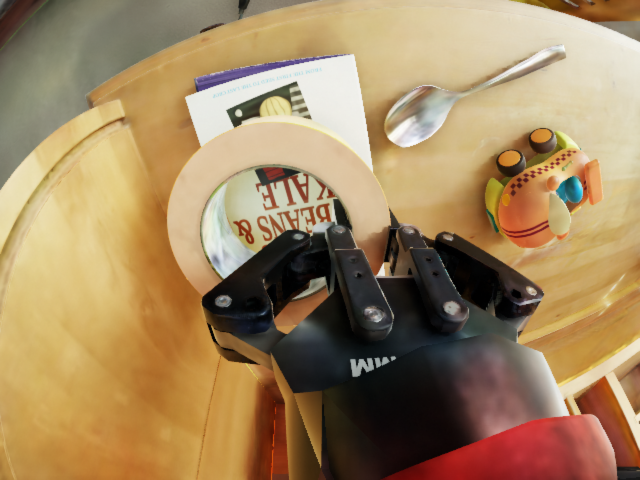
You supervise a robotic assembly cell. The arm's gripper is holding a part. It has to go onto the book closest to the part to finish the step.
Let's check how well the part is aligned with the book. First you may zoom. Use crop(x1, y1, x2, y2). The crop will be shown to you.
crop(40, 0, 430, 390)
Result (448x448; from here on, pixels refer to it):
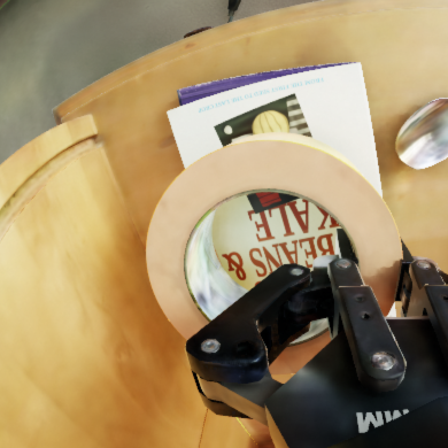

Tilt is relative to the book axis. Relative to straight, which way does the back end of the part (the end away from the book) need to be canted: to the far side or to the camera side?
Far side

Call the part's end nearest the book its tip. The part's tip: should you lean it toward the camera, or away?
toward

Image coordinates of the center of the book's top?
(297, 231)

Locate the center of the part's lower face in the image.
(277, 239)

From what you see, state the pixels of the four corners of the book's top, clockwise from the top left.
(164, 111), (361, 59), (397, 325), (258, 348)

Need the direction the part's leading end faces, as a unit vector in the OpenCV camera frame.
[-0.04, -0.47, 0.88]

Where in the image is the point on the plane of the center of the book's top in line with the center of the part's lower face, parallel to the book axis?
(278, 231)

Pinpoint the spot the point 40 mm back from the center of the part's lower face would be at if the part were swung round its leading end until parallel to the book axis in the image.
(269, 279)

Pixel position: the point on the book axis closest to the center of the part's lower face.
(296, 239)
